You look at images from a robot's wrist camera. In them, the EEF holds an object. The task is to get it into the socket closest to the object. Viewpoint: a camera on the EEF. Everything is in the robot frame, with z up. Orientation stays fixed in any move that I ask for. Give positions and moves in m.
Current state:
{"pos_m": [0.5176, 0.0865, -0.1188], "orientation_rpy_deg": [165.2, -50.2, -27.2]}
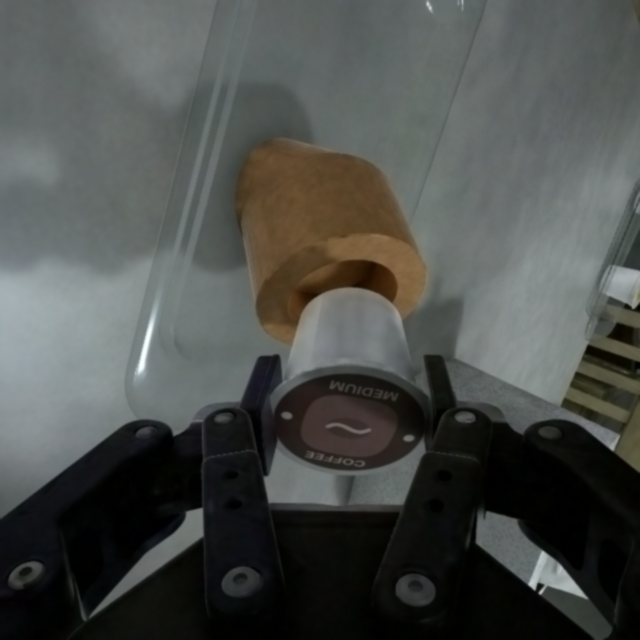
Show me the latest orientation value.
[165.2, -50.2, -27.2]

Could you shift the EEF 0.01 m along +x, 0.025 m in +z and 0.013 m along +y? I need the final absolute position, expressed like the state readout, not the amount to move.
[0.5276, 0.0995, -0.0938]
